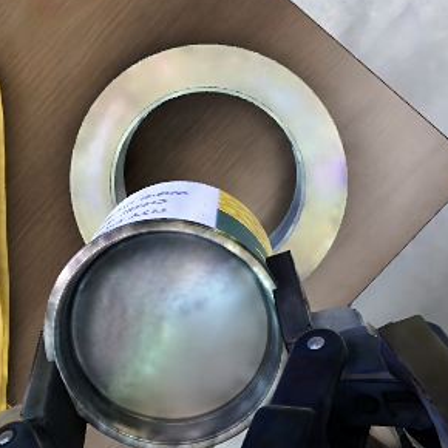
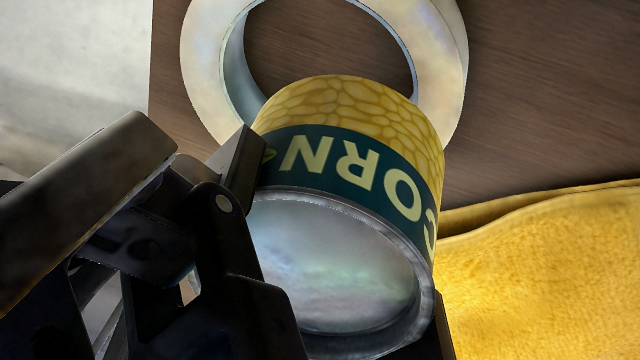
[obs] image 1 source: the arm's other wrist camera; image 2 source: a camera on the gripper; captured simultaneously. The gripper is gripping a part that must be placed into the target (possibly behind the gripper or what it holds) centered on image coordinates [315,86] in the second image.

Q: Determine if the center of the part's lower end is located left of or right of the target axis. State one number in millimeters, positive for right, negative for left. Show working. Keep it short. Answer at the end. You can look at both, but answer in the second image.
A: Leading end at x=345, y=159, target at x=315, y=86
Gap along the axis ≈ 47.3 mm
Pushed straight in, it lands at x=370, y=85
Its miss has a component of 50.9 px right
Scale that way ≈ 2.59 px/mm
Offset = 50.9 / 2.59 = 19.7 mm
=> 19.7

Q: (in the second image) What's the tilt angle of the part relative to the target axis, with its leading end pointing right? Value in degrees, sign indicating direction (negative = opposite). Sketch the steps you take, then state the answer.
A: Leading end at x=345, y=159
50 mm back along its center line: x=309, y=272
If it were straight, that would be at x=306, y=272
The difference has a component of 2.9 px right
At about 3.77 px/mm, that's 2.9 / 3.77 = 0.8 mm
Its back end leans asin(0.8 / 50) = 1° that way, so its leading end points left
=> -1

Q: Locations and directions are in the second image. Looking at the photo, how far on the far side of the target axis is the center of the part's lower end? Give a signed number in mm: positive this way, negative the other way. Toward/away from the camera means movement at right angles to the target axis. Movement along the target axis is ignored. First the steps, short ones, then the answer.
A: Leading end at x=345, y=159, target at x=315, y=86
Gap along the axis ≈ 47.3 mm
Pushed straight in, it lands at x=370, y=85
Its miss has a component of 21.4 px towards the camera
Scale that way ≈ 2.2 px/mm
Offset = 21.4 / 2.2 = 9.7 mm
=> -9.7

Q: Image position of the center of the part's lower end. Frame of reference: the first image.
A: x=182, y=270

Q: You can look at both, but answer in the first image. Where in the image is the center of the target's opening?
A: x=207, y=185

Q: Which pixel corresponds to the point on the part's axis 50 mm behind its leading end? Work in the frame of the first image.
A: x=168, y=331

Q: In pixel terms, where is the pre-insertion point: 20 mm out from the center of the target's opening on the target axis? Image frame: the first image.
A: x=205, y=195

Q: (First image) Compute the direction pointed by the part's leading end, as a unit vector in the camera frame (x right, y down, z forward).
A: [0.06, -0.18, 0.98]

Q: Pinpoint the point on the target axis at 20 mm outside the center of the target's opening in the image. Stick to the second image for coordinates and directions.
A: x=302, y=114

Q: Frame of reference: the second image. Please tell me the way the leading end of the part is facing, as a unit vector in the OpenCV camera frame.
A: [0.22, -0.62, 0.75]

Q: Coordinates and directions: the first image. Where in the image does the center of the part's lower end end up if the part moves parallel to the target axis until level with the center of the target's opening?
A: x=189, y=234
